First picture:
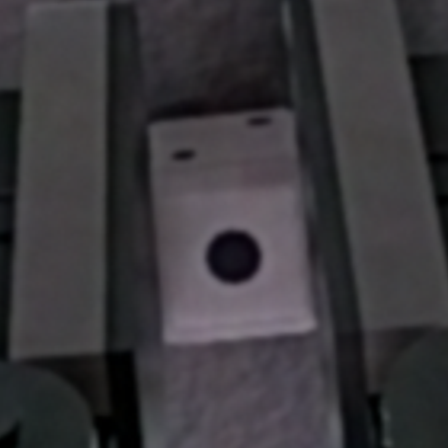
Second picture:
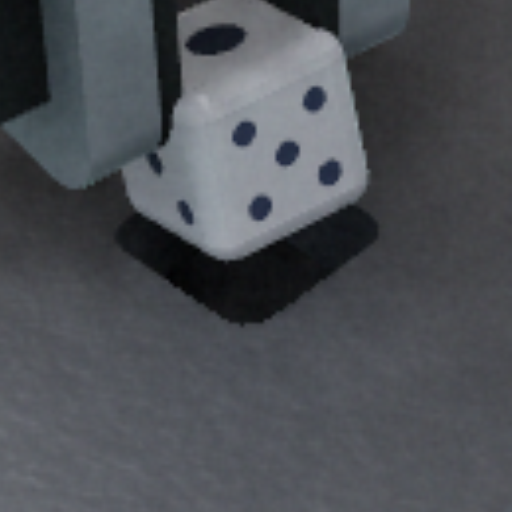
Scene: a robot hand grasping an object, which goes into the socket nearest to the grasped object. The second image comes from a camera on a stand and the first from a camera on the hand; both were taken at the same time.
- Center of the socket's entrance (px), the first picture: (222,171)
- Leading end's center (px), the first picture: (229,193)
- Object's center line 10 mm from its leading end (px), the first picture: (233,248)
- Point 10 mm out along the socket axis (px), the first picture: (229,265)
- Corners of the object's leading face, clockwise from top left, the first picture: (134,118), (305,100), (323,268), (153,285)
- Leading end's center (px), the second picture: (252,206)
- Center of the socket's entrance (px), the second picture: (247,233)
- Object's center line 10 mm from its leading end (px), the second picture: (220,61)
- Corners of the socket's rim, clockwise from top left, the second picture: (101,236), (247,134), (393,229), (247,334)
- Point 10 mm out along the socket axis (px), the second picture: (241,109)
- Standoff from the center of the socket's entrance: 2.1 mm
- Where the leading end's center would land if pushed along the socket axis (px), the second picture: (253,232)
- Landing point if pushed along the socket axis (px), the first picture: (227,173)
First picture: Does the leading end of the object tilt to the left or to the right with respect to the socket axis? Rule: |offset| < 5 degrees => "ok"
ok
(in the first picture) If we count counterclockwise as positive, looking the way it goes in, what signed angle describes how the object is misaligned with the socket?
-10°
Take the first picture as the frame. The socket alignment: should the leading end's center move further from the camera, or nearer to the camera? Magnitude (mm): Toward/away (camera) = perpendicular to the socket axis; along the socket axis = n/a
0.2 mm nearer
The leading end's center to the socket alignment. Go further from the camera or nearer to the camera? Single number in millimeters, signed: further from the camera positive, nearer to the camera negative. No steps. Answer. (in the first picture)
-0.2
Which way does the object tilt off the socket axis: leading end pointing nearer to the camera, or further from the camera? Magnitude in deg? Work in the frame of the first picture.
16 degrees further
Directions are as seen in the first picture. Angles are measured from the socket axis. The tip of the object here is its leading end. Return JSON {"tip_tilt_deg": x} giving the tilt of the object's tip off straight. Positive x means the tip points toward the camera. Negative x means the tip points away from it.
{"tip_tilt_deg": -16}
